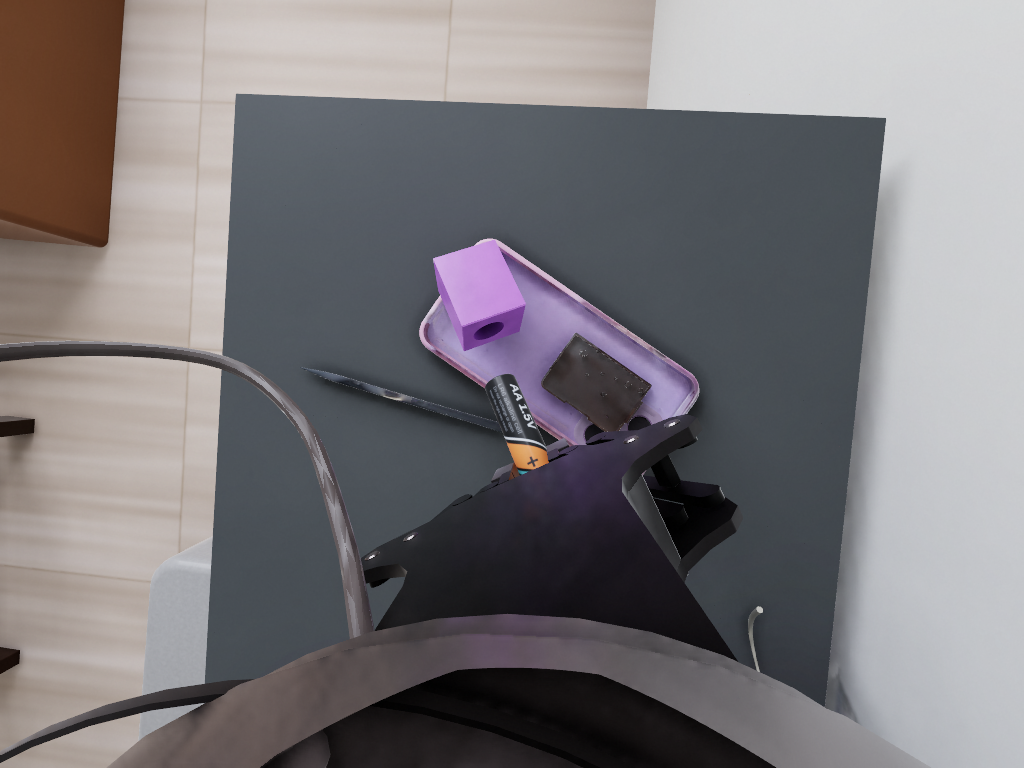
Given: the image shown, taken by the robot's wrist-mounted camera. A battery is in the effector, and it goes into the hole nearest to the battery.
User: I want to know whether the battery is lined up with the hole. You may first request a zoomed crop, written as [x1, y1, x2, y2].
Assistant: [380, 300, 600, 520]
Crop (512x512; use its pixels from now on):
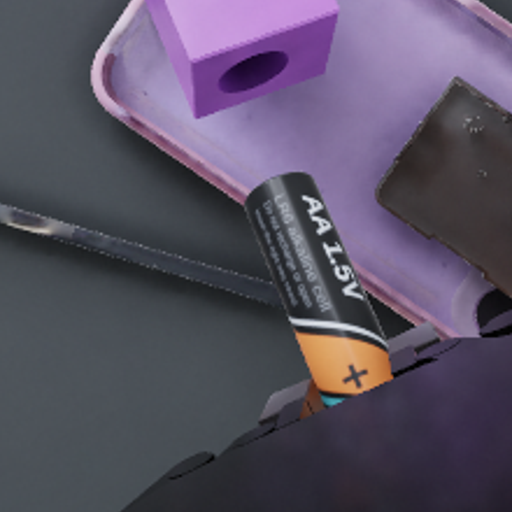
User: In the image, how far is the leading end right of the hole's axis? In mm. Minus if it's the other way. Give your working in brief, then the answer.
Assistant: Leading end at x=278, y=190, hole at x=253, y=72
Gap along the axis ≈ 25.5 mm
Pushed straight in, it lands at x=227, y=74
Its miss has a component of 24.5 px left
Scale that way ≈ 5.13 px/mm
Offset = 24.5 / 5.13 = 4.8 mm
So: -4.8
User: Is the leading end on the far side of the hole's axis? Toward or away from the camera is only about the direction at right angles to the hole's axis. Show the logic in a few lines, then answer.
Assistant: Leading end at x=278, y=190, hole at x=253, y=72
Gap along the axis ≈ 25.5 mm
Pushed straight in, it lands at x=227, y=74
Its miss has a component of 9.1 px towards the camera
Scale that way ≈ 2.01 px/mm
Offset = 9.1 / 2.01 = 4.5 mm
So: No
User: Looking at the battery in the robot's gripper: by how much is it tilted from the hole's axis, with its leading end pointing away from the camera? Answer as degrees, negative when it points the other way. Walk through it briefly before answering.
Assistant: If it were straight, the battery would be seen about 74° from end-on
It's seen about 65° from end-on
Its rear end leans 74 - 65 = 9° towards the camera, so its leading end points away from the camera
So: 9
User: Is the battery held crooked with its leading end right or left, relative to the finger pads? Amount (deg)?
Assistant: 0 degrees
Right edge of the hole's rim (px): x=288, y=57
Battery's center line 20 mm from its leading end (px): x=317, y=284
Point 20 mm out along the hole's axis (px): x=292, y=161
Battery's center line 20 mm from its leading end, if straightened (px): x=320, y=288
